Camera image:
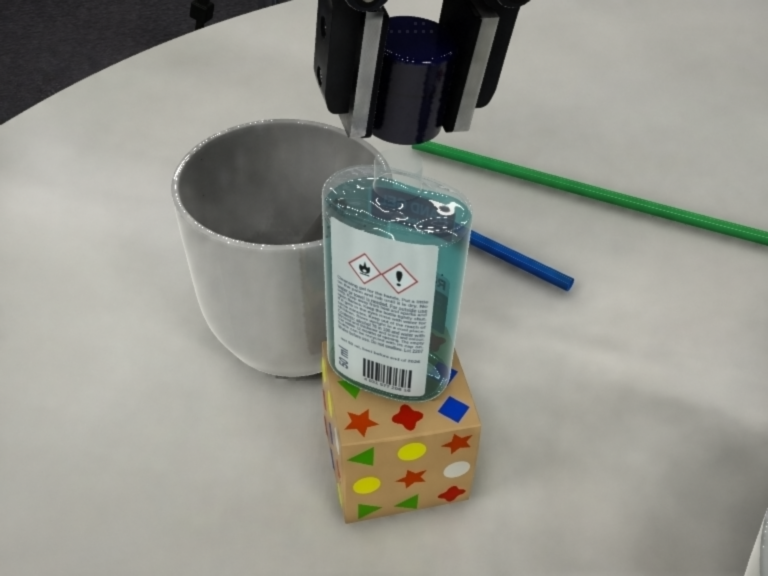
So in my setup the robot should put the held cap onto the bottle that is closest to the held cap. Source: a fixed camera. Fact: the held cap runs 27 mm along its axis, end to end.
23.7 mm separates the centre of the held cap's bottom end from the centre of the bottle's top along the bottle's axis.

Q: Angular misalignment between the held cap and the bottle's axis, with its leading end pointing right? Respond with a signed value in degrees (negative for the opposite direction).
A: -5
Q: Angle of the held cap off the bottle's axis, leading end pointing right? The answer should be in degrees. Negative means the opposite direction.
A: -5
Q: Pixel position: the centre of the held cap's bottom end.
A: (401, 120)
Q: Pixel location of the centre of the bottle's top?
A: (397, 186)
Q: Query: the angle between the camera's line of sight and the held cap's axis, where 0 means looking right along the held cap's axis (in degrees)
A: 56
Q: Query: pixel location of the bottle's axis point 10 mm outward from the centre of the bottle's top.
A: (398, 160)
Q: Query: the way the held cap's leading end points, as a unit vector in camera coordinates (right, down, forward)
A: [-0.11, 0.67, 0.73]
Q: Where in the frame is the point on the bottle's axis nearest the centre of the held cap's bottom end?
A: (400, 120)
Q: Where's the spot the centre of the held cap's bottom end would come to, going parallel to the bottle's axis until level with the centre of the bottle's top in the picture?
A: (397, 187)
